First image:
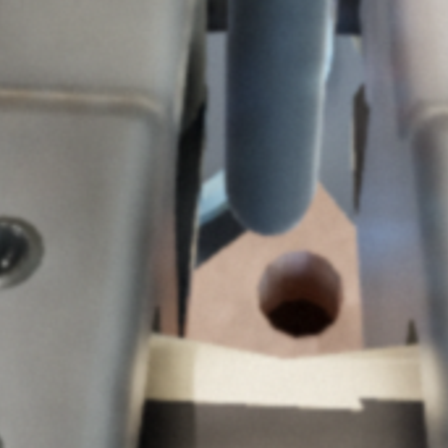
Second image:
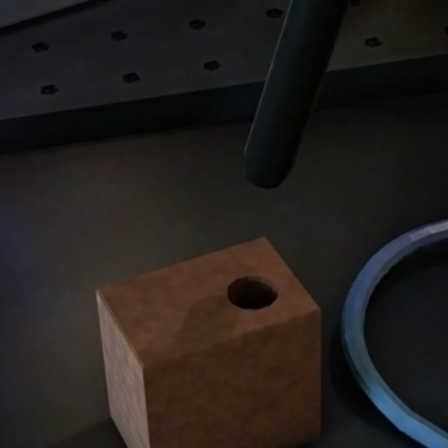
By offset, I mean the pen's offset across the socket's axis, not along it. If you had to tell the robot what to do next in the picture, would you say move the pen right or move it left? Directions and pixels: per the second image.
I'd say move it left.
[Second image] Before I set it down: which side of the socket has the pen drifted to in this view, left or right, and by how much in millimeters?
Right, 3.2 millimeters
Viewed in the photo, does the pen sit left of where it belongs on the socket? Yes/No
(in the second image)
No
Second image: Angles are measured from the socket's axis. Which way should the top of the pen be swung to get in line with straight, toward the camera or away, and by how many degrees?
Away from the camera, 5°
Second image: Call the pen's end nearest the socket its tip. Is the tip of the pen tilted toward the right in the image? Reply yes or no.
no
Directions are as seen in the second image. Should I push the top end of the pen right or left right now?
Left
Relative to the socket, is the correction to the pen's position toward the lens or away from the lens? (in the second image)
Toward the lens
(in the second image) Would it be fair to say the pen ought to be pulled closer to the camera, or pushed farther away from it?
pulled
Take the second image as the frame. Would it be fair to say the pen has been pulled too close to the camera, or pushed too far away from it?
pushed
